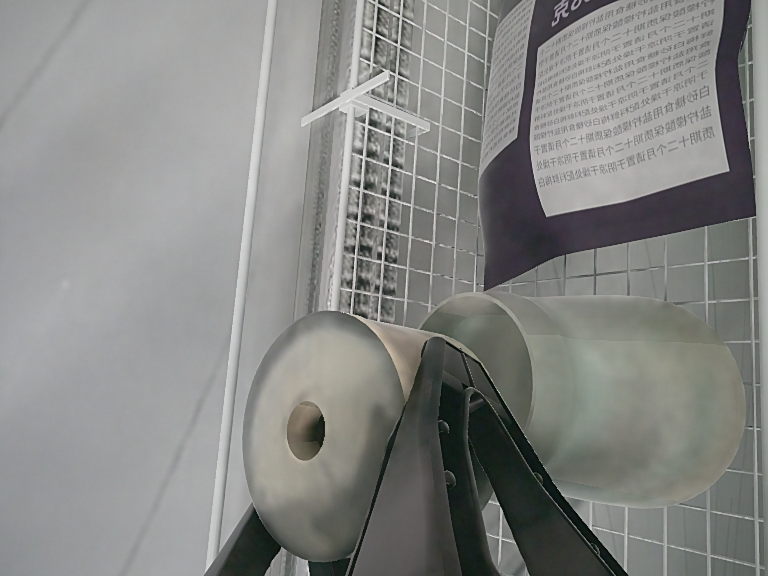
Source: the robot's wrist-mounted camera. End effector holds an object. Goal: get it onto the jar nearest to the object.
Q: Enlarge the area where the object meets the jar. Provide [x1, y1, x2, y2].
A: [270, 166, 680, 576]
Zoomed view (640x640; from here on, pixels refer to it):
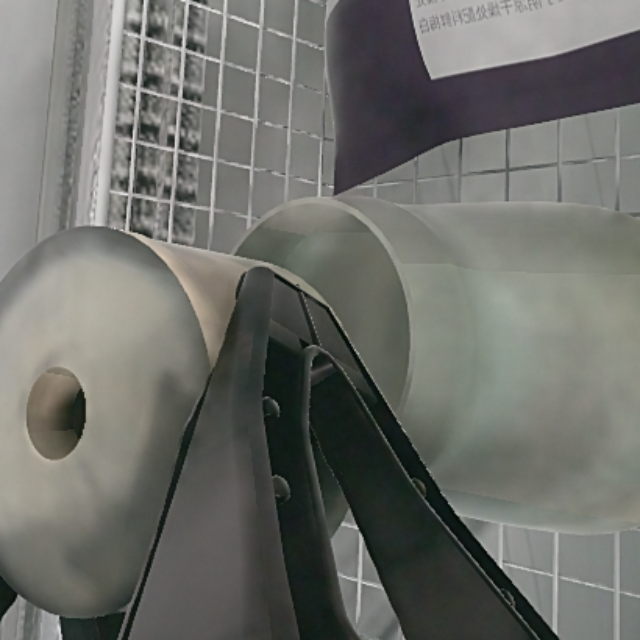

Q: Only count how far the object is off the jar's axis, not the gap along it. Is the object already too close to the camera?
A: No

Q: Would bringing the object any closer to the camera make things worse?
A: No

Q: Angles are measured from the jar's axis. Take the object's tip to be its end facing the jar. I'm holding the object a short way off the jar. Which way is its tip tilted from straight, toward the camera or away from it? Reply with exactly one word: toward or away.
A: away

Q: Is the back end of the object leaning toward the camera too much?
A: Yes

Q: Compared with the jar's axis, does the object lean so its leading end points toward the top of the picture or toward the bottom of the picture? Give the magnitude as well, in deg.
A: 0°

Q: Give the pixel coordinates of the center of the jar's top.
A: [297, 340]

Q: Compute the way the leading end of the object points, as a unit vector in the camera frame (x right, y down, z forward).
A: [0.68, 0.18, 0.72]

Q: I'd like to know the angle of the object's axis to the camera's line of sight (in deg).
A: 39°

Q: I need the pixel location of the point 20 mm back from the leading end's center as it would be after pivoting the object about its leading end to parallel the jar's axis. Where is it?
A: [126, 414]

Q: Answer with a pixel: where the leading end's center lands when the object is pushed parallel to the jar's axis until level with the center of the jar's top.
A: [261, 417]

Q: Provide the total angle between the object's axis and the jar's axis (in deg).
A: 10°
